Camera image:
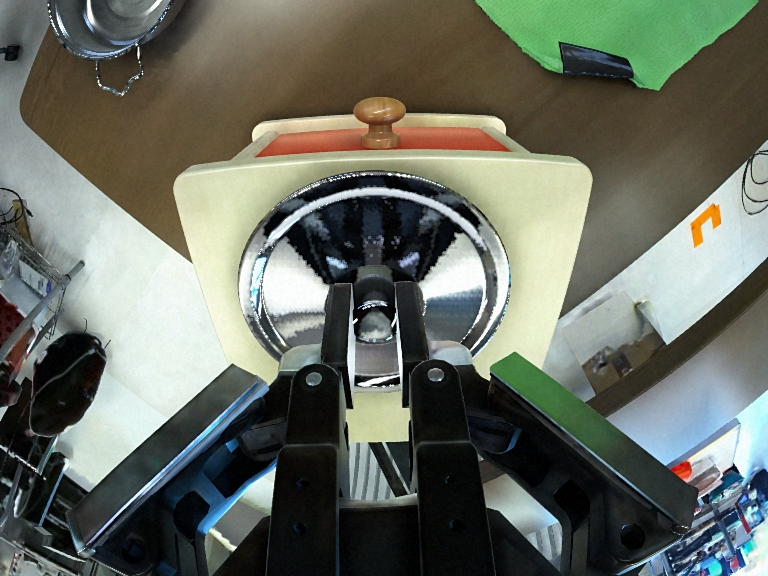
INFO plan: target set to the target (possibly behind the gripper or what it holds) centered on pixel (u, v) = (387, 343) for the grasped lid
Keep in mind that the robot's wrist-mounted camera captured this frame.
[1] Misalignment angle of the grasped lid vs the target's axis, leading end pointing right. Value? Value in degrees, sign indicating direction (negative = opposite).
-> -1

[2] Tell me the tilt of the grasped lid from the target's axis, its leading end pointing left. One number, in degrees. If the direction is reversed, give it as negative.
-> 1

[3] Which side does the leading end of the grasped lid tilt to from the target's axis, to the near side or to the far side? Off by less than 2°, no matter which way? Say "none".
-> none

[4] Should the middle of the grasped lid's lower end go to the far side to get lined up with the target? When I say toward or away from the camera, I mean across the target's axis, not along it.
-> yes

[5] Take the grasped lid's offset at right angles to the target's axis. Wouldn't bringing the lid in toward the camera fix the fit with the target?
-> No

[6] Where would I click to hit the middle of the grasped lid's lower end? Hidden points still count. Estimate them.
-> (366, 296)

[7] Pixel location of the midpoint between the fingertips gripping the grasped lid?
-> (374, 305)

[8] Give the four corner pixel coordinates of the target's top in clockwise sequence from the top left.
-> (166, 178), (598, 166), (518, 432), (259, 441)

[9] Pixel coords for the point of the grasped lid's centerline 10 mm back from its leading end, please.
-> (366, 314)

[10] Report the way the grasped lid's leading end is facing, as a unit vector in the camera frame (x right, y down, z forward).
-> [-0.04, -0.59, 0.81]

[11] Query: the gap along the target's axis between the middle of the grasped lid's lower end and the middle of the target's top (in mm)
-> 4.4

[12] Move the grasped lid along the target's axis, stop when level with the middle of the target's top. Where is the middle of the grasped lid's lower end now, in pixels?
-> (367, 288)

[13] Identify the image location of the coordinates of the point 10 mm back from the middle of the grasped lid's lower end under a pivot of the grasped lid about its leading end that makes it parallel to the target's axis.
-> (366, 313)
